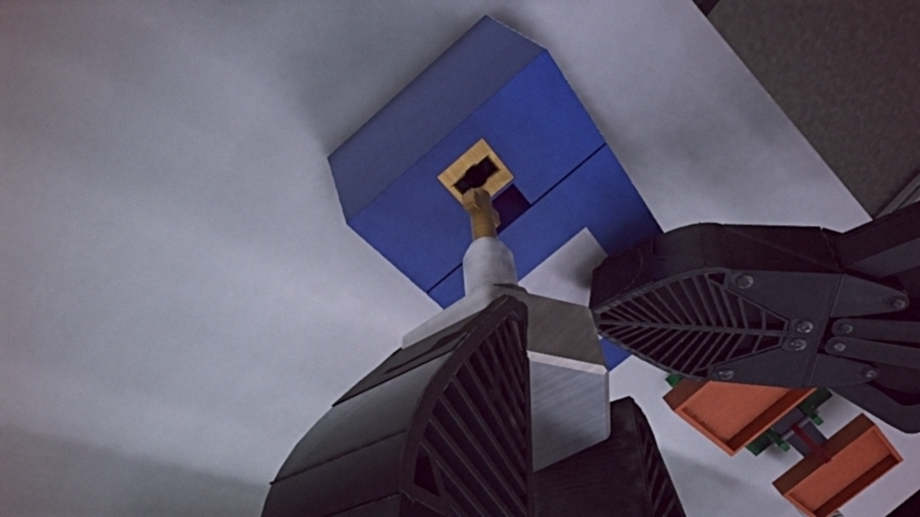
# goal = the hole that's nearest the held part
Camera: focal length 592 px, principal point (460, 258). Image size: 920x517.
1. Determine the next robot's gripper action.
Tilt the held part's tail end 14° to the right and 8° toward the top of the picture, pivoting on its leading end. Shift the held part 5.4 mm to the right and 4.5 mm toward the bottom of the picture. Then push it straight in.
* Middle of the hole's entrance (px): (476, 177)
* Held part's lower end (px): (478, 191)
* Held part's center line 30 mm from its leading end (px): (488, 264)
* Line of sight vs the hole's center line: 31°
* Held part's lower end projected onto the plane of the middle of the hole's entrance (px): (459, 165)
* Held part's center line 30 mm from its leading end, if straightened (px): (519, 246)
